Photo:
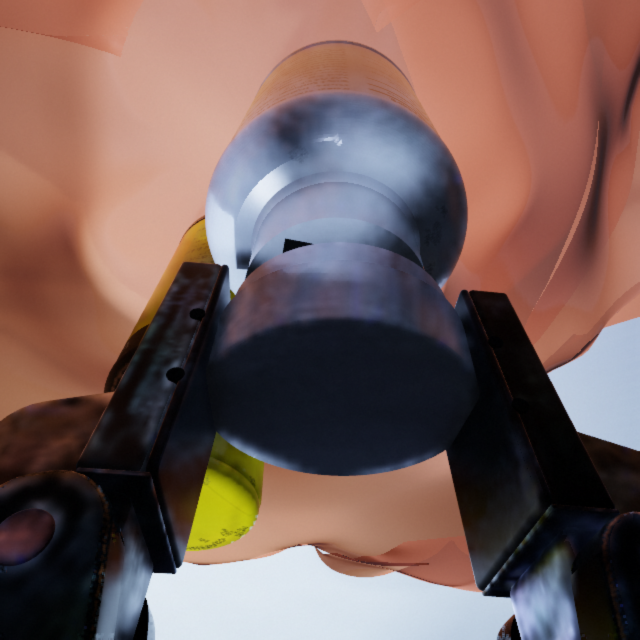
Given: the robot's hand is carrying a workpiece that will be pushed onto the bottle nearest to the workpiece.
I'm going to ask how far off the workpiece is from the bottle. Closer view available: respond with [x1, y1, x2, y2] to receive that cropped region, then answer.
[210, 150, 540, 480]
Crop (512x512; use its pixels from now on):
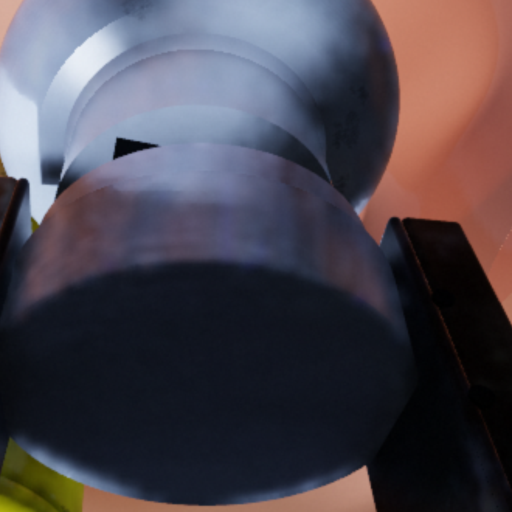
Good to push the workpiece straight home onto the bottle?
No. Swing the workpiece's back end 7 degrees to the near side, pivoting on its leading end. Shift the workpiece 2 mm to the near side. Then guide it straight on.
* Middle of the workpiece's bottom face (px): (199,280)
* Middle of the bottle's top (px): (194,235)
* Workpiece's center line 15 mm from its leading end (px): (198,397)
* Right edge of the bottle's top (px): (338,234)
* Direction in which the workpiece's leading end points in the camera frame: [0.04, -0.71, 0.70]
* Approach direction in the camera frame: [0.03, -0.63, 0.78]
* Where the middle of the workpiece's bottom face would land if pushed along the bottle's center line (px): (199,251)
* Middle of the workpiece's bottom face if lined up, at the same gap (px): (194,265)
